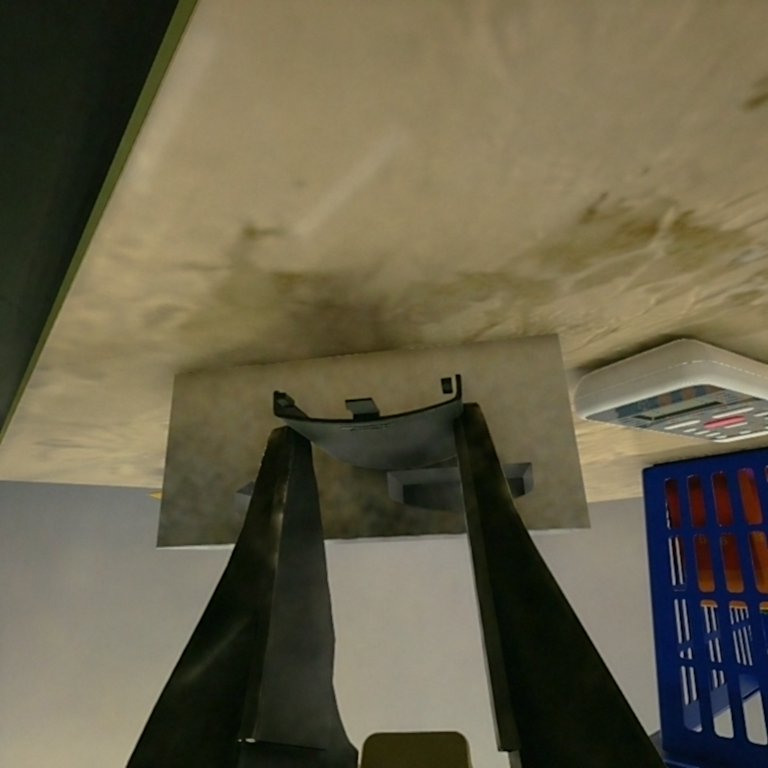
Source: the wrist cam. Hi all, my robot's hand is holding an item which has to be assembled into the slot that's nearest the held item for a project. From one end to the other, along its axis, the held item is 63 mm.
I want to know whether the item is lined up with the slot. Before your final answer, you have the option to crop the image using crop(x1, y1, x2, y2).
crop(240, 240, 680, 680)
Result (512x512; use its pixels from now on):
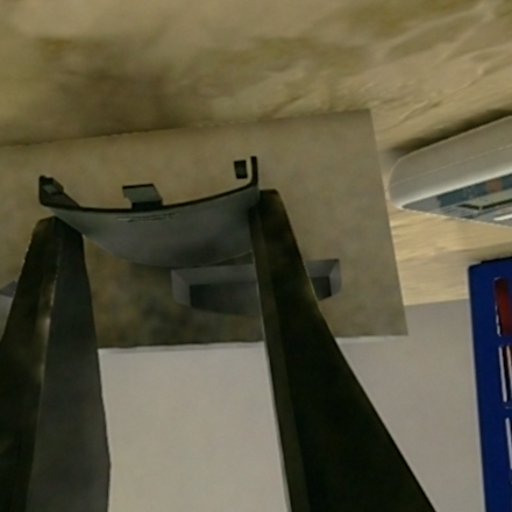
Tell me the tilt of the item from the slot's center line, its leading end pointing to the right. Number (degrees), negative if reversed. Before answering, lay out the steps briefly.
Leading end at (188,251)
50 mm back along its center line: (152,199)
If it were straight, that would be at (146,200)
The difference has a component of 5.3 px to the right
At about 5.45 px/mm, that's 5.3 / 5.45 = 1.0 mm
Its rear end leans asin(1.0 / 50) = 1° that way, so its leading end points to the left
Answer: -1
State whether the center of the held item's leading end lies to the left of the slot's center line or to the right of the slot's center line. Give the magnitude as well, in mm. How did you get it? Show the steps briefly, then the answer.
Leading end at (188,251), slot at (255,289)
Gap along the axis ≈ 1.3 mm
Pushed straight in, it lands at (189,251)
Its miss has a component of 65.0 px to the left
Scale that way ≈ 3.89 px/mm
Offset = 65.0 / 3.89 = 16.7 mm
Answer: 16.7 mm left
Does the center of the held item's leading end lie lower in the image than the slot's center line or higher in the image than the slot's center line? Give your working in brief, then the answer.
Leading end at (188,251), slot at (255,289)
Gap along the axis ≈ 1.3 mm
Pushed straight in, it lands at (189,251)
Its miss has a component of 39.0 px toward the top of the picture
Scale that way ≈ 3.91 px/mm
Offset = 39.0 / 3.91 = 10.0 mm
Answer: Higher
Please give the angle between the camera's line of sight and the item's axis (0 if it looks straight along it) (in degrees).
13
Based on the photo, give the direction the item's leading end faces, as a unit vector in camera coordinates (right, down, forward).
[0.16, 0.32, 0.93]
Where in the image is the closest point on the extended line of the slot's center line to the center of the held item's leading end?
(255,288)
